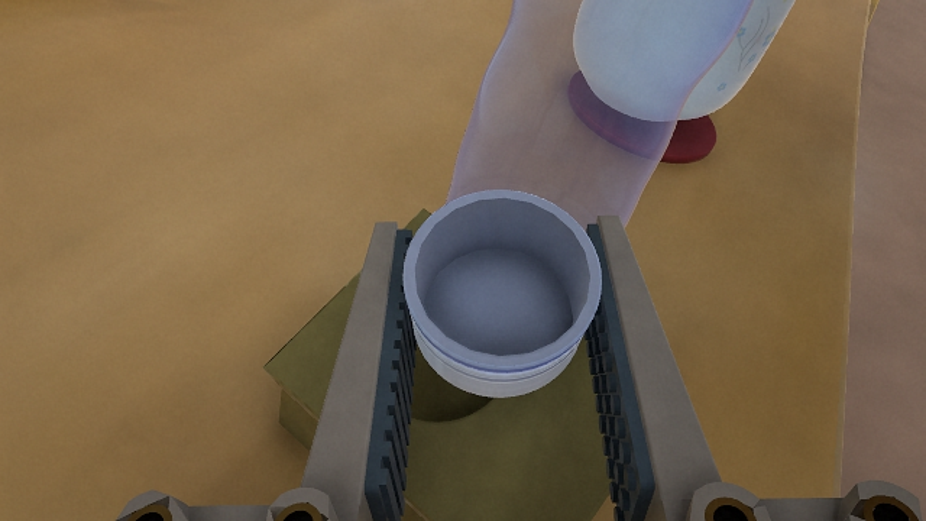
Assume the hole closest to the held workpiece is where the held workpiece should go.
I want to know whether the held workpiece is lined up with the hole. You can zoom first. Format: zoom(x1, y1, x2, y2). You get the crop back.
zoom(300, 51, 770, 521)
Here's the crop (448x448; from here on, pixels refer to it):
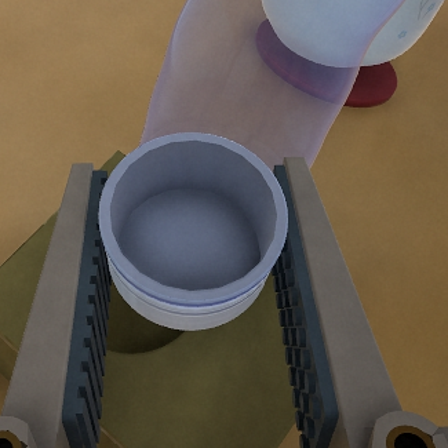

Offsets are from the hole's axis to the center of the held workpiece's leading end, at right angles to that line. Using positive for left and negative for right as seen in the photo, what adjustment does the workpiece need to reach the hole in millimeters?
+12.7 mm

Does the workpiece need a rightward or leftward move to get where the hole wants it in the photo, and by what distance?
Leftward, 12.7 mm

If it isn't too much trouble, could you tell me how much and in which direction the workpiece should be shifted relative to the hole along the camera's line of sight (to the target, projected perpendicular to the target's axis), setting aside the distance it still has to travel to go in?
4.2 mm away from the camera

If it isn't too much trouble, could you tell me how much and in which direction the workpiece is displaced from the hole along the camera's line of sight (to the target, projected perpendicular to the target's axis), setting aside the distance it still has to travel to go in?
4.2 mm toward the camera

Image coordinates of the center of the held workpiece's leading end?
(188,254)

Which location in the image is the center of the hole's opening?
(131,280)

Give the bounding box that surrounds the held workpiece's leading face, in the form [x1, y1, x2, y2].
[110, 186, 266, 331]

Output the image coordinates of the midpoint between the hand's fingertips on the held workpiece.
(188,201)

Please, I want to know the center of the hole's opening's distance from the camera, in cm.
15.8 cm

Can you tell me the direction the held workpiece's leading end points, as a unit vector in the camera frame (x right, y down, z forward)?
[0.00, 0.46, 0.89]

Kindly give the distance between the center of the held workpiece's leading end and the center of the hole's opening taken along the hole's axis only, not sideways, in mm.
29.7

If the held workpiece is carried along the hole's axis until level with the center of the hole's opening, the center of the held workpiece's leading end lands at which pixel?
(181,298)
